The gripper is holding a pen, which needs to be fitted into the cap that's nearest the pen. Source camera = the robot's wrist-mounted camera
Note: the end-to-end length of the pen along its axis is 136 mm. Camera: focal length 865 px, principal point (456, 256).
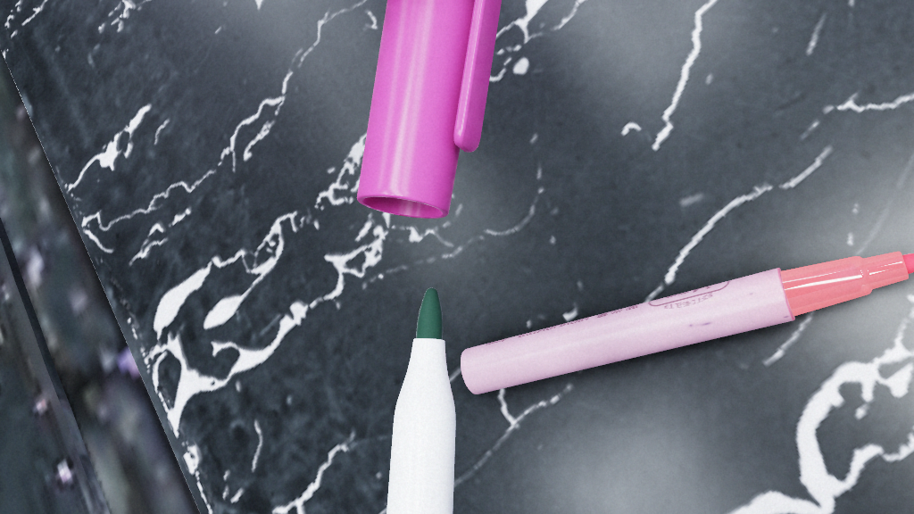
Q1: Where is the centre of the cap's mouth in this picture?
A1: (402, 207)
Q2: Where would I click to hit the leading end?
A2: (432, 287)
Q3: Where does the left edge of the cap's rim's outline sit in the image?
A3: (362, 201)
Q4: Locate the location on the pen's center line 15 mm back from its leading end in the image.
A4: (425, 402)
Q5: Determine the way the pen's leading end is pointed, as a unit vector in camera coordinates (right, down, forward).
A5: [0.05, -0.99, 0.16]
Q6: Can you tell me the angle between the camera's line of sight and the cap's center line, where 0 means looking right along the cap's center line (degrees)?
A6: 79
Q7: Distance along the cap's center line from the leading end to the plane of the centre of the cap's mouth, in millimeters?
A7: 7.1 mm
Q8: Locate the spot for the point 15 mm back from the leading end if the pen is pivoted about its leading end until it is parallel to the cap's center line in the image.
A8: (414, 401)
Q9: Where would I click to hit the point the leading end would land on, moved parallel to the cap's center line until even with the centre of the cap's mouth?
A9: (440, 235)
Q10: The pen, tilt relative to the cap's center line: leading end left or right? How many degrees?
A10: 5° left
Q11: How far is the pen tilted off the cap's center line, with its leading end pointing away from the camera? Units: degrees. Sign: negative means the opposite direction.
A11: +1
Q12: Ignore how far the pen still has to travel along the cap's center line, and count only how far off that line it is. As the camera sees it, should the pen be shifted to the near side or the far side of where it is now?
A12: the near side
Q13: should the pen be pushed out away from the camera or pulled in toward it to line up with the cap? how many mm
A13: pulled in toward the camera, 15.0 mm
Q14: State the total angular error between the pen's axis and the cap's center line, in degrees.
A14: 6
